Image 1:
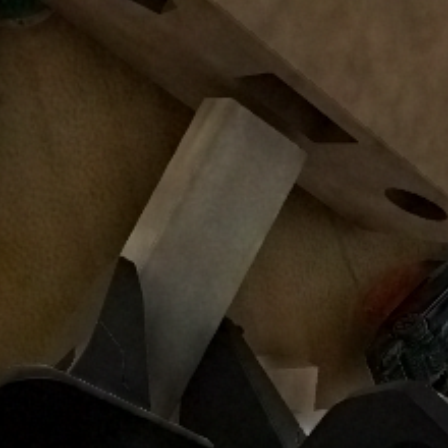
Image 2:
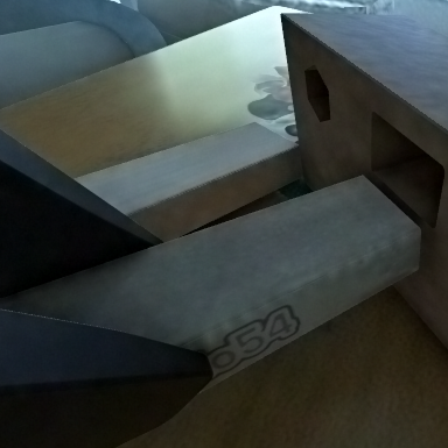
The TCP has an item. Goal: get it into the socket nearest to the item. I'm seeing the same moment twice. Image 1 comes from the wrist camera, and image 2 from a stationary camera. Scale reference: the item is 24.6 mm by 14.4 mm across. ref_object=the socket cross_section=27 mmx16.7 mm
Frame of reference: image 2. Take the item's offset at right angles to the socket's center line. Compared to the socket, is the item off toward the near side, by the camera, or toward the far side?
Toward the far side, 9.1 mm.

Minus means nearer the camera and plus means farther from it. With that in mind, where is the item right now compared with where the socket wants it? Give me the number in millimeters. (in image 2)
+9.1 mm

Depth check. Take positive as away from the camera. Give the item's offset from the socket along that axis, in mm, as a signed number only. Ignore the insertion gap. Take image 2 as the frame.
+9.1

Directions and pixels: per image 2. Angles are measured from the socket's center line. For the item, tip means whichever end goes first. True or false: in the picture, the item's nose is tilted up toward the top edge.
True

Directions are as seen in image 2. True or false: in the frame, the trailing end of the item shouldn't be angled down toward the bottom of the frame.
True

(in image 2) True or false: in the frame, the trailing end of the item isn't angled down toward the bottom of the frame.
False

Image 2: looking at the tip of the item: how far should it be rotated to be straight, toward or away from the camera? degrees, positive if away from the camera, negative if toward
+1.7°

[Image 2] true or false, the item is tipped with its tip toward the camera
true

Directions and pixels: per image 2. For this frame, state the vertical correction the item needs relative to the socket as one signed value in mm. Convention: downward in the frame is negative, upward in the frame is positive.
+10.6 mm
